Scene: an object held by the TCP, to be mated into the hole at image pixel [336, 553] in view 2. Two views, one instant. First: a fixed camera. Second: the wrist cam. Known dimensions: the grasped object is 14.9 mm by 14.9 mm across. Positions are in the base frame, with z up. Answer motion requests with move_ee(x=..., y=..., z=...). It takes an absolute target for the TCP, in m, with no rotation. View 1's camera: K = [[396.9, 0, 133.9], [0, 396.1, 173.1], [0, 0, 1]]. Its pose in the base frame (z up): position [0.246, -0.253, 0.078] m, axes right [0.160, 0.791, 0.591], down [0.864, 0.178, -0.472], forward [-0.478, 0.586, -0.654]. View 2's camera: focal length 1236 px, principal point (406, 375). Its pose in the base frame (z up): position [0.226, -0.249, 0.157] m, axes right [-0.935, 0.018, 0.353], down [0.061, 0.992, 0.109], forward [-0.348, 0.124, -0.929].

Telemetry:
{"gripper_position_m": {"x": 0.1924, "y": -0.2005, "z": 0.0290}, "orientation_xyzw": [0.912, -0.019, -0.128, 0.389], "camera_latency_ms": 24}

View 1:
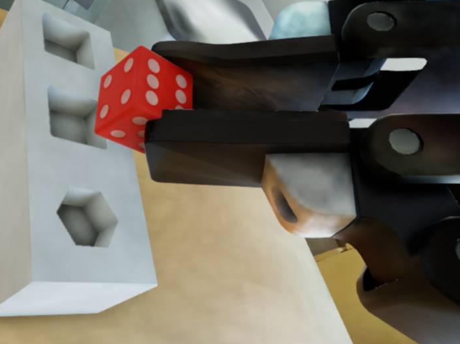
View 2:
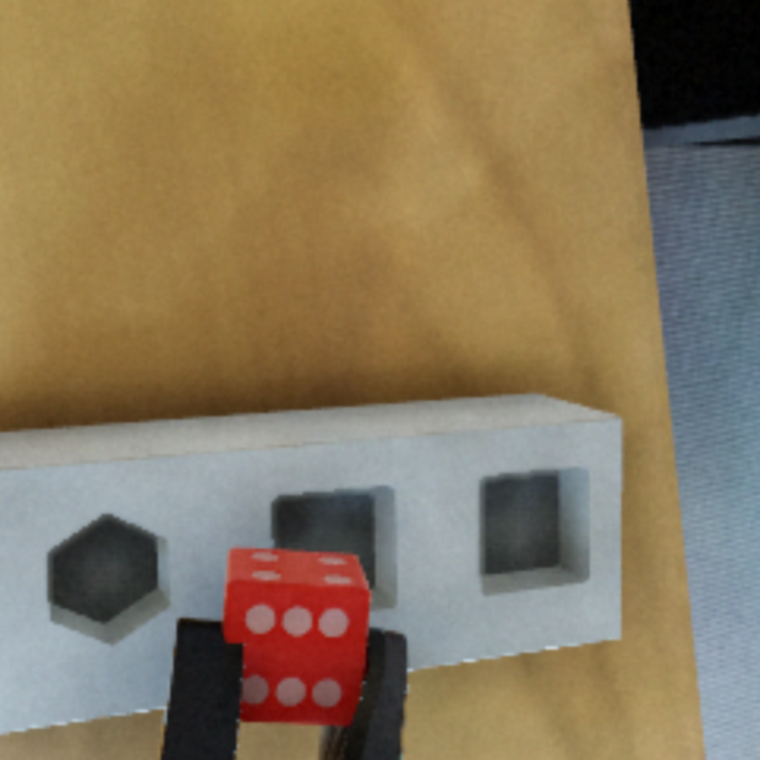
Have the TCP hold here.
move_ee(x=0.1924, y=-0.2005, z=0.0290)
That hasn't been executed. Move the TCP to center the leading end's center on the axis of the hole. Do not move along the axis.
move_ee(x=0.1815, y=-0.2021, z=0.0290)
